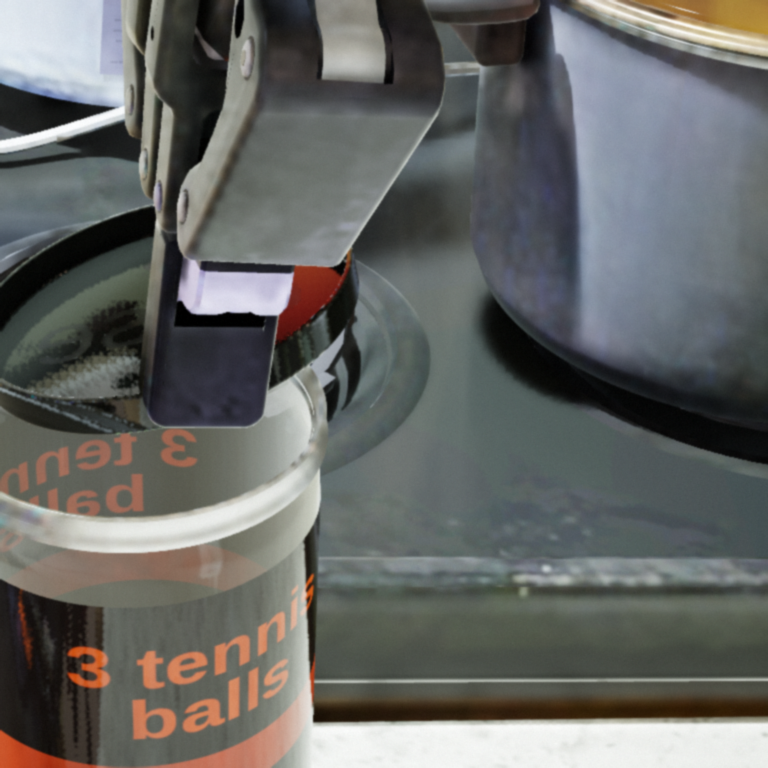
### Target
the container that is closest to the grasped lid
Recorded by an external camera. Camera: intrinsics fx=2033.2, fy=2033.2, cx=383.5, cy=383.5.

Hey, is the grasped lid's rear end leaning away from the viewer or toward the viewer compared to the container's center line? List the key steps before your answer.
If it were straight, the grasped lid would be seen about 58° from end-on
It's seen about 61° from end-on
Its rear end leans 61 - 58 = 3° away from the viewer, so its lower end points toward the viewer
Answer: away
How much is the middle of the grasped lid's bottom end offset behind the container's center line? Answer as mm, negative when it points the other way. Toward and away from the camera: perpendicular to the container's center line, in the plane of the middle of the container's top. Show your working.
Lower end at [171, 323], container at [132, 404]
Gap along the axis ≈ 9.1 mm
Pushed straight on, it lands at [172, 361]
Its miss has a component of 41.5 px away from the viewer
Scale that way ≈ 2.78 px/mm
Offset = 41.5 / 2.78 = 14.9 mm
Answer: 14.9
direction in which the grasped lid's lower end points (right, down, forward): [0.20, 0.82, 0.53]
